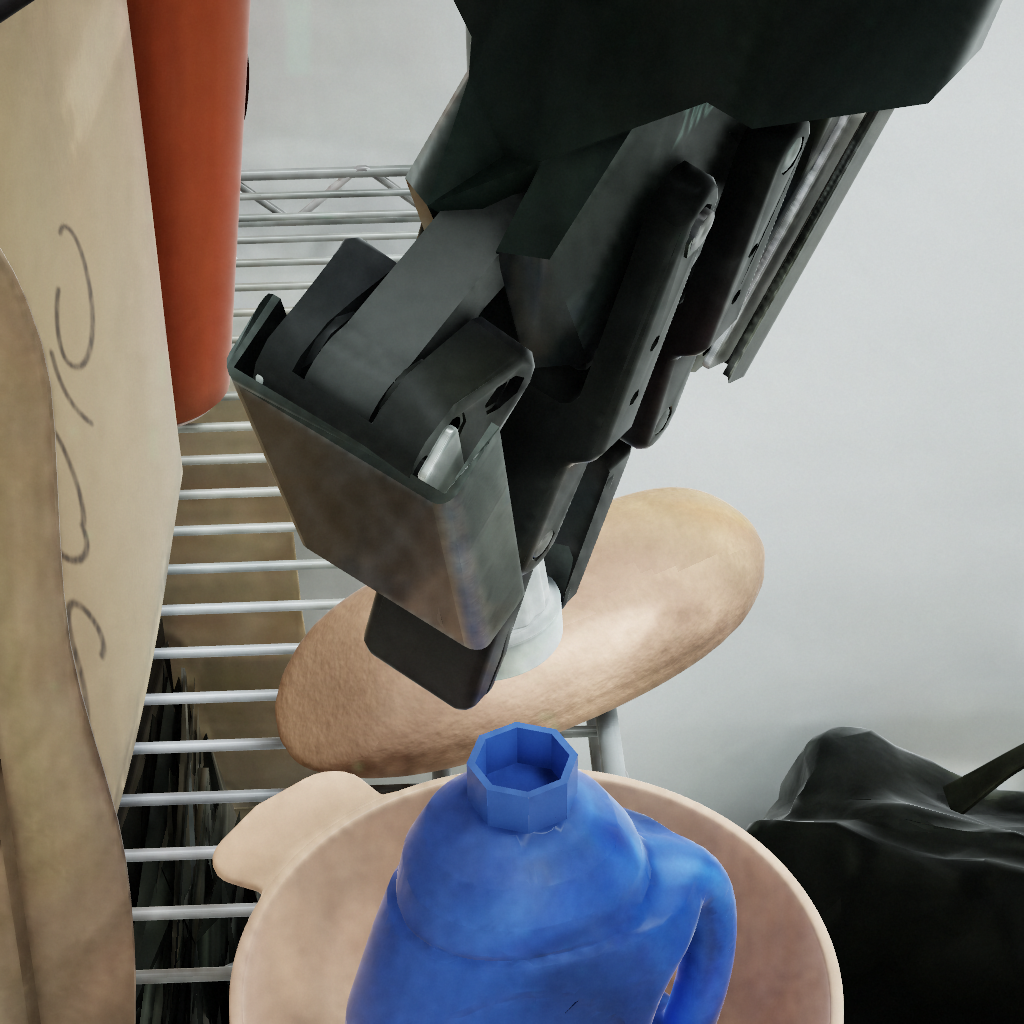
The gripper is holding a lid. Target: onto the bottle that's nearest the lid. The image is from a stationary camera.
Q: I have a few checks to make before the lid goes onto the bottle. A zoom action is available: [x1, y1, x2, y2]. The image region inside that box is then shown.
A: [290, 480, 660, 850]
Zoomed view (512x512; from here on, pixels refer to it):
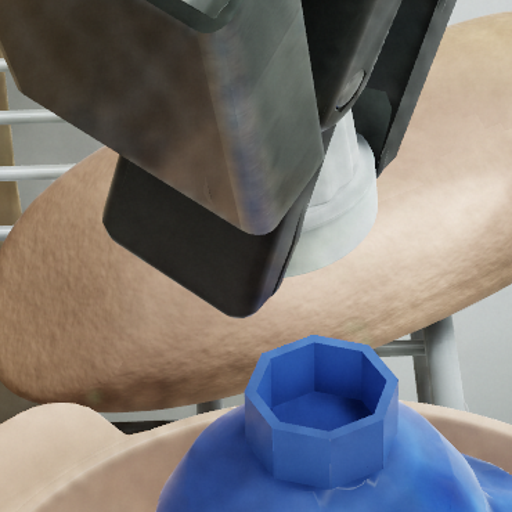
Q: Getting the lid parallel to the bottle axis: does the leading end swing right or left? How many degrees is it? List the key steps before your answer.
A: Leading end at (278, 214)
10 mm back along its center line: (268, 149)
If it were straight, that would be at (277, 148)
The difference has a component of 9.3 px left
At about 8.4 px/mm, that's 9.3 / 8.4 = 1.1 mm
Its back end leans asin(1.1 / 10) = 6° that way, so its leading end points right
=> left, 6 deg
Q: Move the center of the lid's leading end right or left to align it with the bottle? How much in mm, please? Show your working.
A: Leading end at (278, 214), bottle at (322, 386)
Gap along the axis ≈ 27.8 mm
Pushed straight on, it lands at (282, 386)
Its miss has a component of 39.8 px left
Scale that way ≈ 7.86 px/mm
Offset = 39.8 / 7.86 = 5.1 mm
=> right, 5.1 mm
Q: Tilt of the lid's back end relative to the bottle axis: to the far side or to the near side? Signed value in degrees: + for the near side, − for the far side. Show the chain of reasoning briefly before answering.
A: Leading end at (278, 214)
10 mm back along its center line: (268, 149)
If it were straight, that would be at (277, 148)
The difference has a component of 0.9 px to the near side
At about 5.04 px/mm, that's 0.9 / 5.04 = 0.2 mm
Its back end leans asin(0.2 / 10) = 1° that way, so its leading end points to the far side
=> 1
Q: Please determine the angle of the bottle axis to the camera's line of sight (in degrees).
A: 48 deg
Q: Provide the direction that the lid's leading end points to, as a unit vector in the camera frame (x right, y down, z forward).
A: [0.12, 0.81, 0.58]
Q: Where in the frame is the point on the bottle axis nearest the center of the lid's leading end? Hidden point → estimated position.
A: (320, 214)
